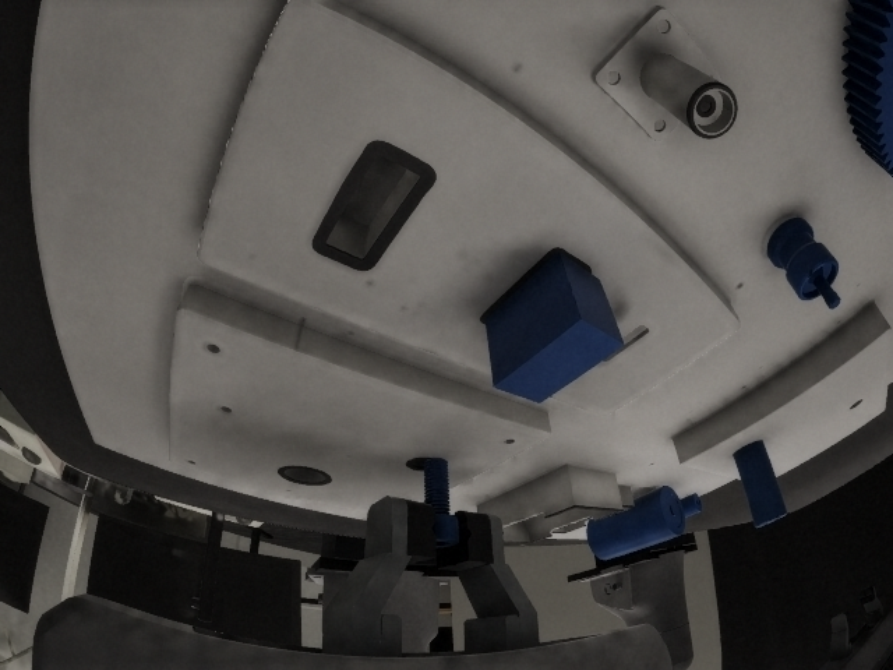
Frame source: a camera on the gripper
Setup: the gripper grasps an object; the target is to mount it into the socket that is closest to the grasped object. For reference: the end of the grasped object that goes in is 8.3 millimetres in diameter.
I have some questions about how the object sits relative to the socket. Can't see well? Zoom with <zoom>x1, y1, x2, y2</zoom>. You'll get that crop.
<zoom>350, 430, 490, 570</zoom>
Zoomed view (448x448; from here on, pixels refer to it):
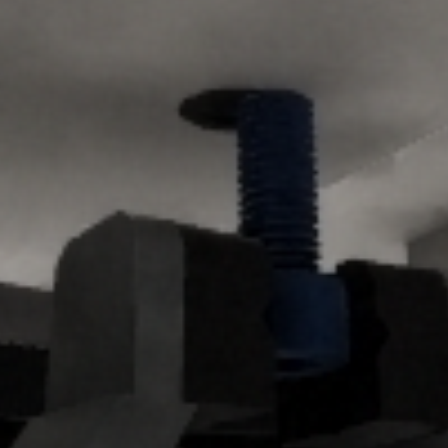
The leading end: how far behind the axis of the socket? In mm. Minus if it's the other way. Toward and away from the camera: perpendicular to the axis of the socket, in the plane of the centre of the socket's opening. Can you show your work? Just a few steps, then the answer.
Leading end at [274, 101], socket at [237, 111]
Gap along the axis ≈ 0.7 mm
Pushed straight in, it lands at [274, 95]
Its miss has a component of 15.0 px toward the viewer
Scale that way ≈ 3.5 px/mm
Offset = 15.0 / 3.5 = 4.3 mm
Answer: -4.3
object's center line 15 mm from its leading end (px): [278, 235]
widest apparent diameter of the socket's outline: 81 px
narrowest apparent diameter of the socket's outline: 30 px
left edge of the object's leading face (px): [235, 102]
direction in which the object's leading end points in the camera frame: [-0.04, -0.75, 0.66]
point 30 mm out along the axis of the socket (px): [242, 381]
